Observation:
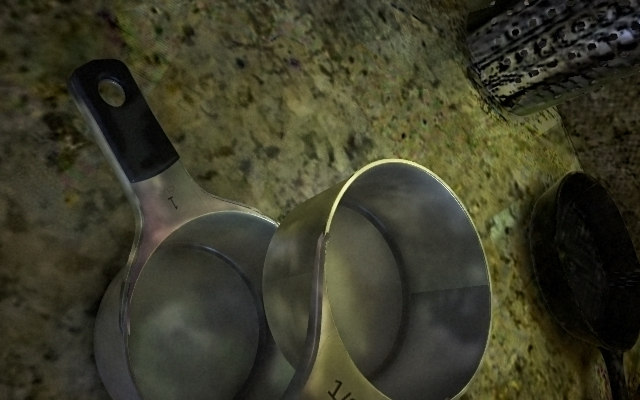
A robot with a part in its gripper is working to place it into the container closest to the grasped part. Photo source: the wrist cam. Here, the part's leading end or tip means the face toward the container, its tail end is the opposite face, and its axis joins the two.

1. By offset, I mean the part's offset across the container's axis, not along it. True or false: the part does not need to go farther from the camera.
True
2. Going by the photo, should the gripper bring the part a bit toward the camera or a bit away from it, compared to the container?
A bit toward the camera, 17 mm.
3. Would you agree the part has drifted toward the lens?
No
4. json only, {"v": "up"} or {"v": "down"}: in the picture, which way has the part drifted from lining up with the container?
{"v": "up"}
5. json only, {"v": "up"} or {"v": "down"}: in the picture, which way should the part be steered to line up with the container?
{"v": "down"}
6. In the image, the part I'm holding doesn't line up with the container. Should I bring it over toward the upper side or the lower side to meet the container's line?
lower
